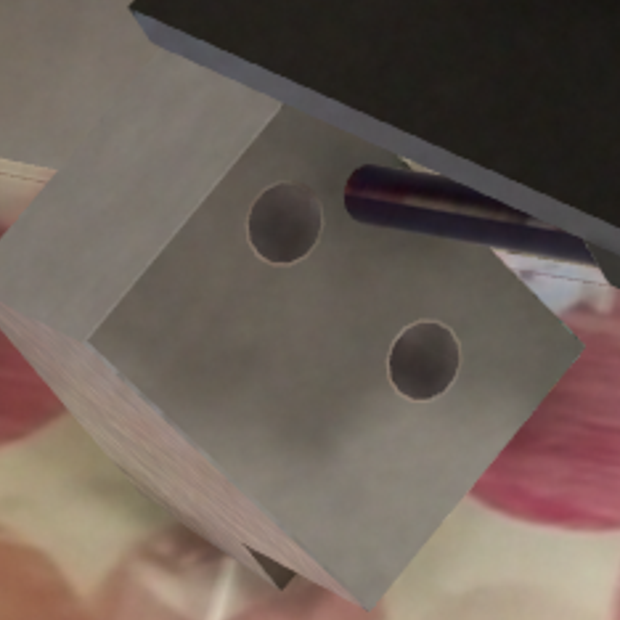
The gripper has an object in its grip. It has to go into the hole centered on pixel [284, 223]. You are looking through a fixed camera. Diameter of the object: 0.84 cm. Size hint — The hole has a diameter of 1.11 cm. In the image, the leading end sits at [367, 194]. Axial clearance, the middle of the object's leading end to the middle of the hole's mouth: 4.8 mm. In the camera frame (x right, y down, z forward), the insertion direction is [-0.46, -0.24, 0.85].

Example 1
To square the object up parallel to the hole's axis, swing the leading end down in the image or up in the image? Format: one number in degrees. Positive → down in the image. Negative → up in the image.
-6
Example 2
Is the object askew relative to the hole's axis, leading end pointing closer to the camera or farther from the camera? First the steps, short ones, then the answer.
Leading end at [367, 194]
30 mm back along its center line: [491, 215]
If it were straight, that would be at [473, 233]
The difference has a component of 11.3 px farther from the camera
At about 6.59 px/mm, that's 11.3 / 6.59 = 1.7 mm
Its back end leans asin(1.7 / 30) = 3° that way, so its leading end points closer to the camera
So: Closer
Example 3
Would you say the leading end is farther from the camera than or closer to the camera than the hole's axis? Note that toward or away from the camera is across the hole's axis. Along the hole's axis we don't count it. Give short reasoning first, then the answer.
Leading end at [367, 194], hole at [284, 223]
Gap along the axis ≈ 4.8 mm
Pushed straight in, it lands at [351, 187]
Its miss has a component of 49.3 px farther from the camera
Scale that way ≈ 6.43 px/mm
Offset = 49.3 / 6.43 = 7.7 mm
So: Farther
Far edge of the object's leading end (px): [391, 203]
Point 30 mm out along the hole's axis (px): [386, 264]
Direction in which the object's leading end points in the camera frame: [-0.54, -0.16, 0.83]
